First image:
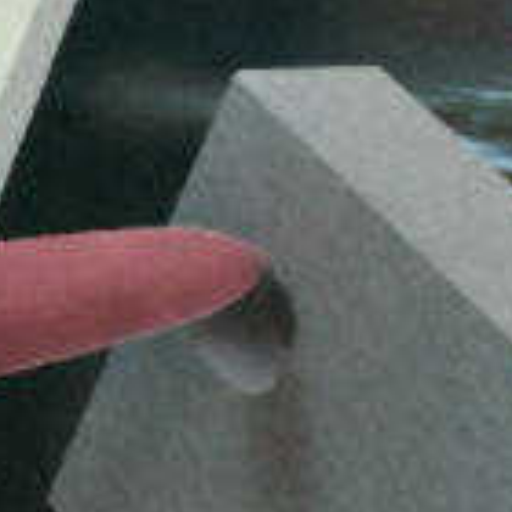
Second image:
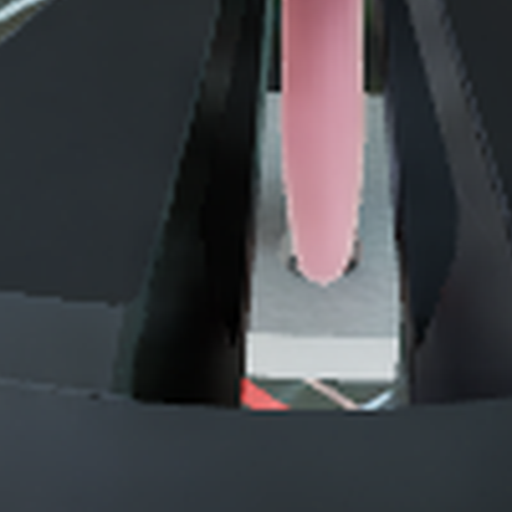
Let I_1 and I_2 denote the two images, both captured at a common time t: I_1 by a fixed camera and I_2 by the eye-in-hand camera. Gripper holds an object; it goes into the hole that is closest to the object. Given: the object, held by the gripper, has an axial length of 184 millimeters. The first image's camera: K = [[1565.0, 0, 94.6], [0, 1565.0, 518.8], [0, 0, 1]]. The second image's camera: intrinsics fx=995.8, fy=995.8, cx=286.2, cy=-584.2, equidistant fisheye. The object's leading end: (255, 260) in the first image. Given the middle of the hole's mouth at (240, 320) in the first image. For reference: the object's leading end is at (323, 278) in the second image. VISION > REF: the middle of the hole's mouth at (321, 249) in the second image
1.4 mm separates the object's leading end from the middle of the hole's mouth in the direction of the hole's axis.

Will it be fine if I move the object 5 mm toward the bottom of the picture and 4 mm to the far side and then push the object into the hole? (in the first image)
No. Tilt the object's rear end 2° toward the top of the picture and 2° to the near side, pivoting on its leading end. Then make that move, and slide it straight in.
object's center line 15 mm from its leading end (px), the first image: (131, 283)
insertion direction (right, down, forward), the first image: [0.77, -0.20, 0.61]
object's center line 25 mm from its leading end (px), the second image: (322, 203)
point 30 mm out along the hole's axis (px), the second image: (319, 163)
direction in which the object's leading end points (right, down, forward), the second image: [0.02, 0.98, 0.18]
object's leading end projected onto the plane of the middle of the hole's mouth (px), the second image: (323, 281)
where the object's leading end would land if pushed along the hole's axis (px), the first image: (265, 258)

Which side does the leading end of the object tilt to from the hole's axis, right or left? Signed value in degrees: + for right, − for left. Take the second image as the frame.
0
